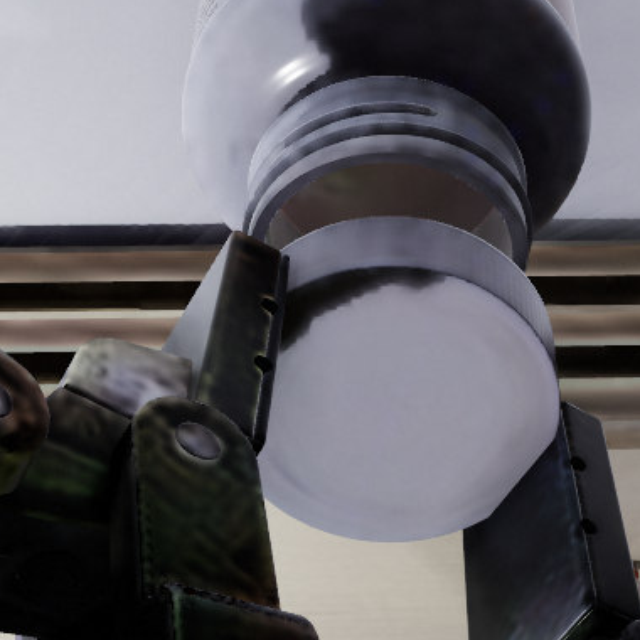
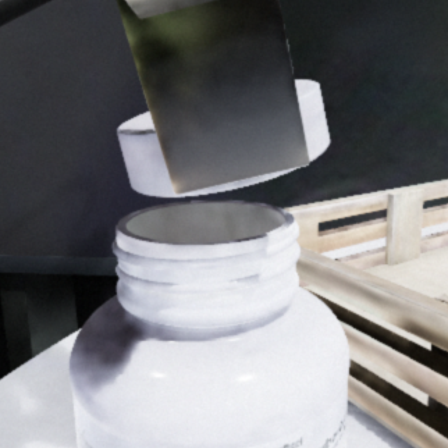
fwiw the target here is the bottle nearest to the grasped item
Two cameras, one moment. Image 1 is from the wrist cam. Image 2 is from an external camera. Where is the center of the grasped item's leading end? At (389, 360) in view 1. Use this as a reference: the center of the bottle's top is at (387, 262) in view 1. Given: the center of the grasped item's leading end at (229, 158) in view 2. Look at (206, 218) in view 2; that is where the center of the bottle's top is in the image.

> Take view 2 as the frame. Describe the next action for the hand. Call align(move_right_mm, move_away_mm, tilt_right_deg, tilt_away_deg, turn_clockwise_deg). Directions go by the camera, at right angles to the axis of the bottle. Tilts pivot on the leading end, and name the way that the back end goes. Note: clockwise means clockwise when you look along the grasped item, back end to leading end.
align(-4.9, -2.9, 11, 7, 0)
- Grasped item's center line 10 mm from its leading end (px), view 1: (389, 408)
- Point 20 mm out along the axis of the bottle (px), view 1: (388, 381)
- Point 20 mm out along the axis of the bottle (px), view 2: (202, 116)
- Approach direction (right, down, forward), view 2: [0.02, 0.98, 0.20]
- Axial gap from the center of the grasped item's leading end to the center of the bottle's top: 11 mm
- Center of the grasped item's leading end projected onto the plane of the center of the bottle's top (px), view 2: (230, 214)
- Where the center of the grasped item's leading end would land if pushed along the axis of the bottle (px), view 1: (389, 295)
